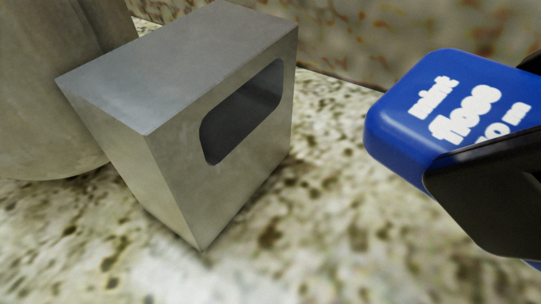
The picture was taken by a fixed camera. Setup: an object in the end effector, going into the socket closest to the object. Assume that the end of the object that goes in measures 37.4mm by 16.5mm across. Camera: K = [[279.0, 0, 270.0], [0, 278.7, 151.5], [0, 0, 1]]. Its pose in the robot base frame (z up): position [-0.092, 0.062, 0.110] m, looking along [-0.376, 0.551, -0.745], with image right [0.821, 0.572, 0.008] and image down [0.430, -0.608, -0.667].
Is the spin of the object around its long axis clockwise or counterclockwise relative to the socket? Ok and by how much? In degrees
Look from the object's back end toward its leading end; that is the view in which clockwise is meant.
counterclockwise, 13°
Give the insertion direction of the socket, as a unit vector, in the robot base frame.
[-1.00, 0.00, 0.00]
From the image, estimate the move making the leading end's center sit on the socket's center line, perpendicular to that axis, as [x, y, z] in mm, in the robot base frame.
[0.0, -19.4, -11.0]
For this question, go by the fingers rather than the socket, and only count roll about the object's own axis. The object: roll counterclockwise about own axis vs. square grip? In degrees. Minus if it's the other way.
+2
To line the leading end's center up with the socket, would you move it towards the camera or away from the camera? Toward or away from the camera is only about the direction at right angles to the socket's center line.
towards
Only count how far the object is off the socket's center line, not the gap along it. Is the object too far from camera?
Yes
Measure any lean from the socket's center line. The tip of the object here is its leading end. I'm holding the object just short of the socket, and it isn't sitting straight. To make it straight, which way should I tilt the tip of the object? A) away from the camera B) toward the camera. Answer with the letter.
B
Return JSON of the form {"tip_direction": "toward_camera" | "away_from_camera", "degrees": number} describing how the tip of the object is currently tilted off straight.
{"tip_direction": "away_from_camera", "degrees": 12}
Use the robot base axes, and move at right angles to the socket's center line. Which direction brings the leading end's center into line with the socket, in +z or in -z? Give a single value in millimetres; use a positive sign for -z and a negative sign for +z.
+11.0
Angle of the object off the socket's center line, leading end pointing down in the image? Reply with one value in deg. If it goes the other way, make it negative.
-7
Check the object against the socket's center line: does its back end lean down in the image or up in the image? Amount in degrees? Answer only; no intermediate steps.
down, 7°
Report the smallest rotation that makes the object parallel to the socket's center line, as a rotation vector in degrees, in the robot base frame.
[0, 2, 14]
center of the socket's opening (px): [248, 110]
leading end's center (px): [393, 94]
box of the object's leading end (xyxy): [358, 48, 429, 138]
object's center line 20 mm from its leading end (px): [466, 129]
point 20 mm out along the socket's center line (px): [300, 135]
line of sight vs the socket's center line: 60°
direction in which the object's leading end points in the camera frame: [-0.66, -0.54, 0.52]
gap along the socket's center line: 38.1 mm
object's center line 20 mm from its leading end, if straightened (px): [470, 121]
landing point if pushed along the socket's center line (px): [282, 54]
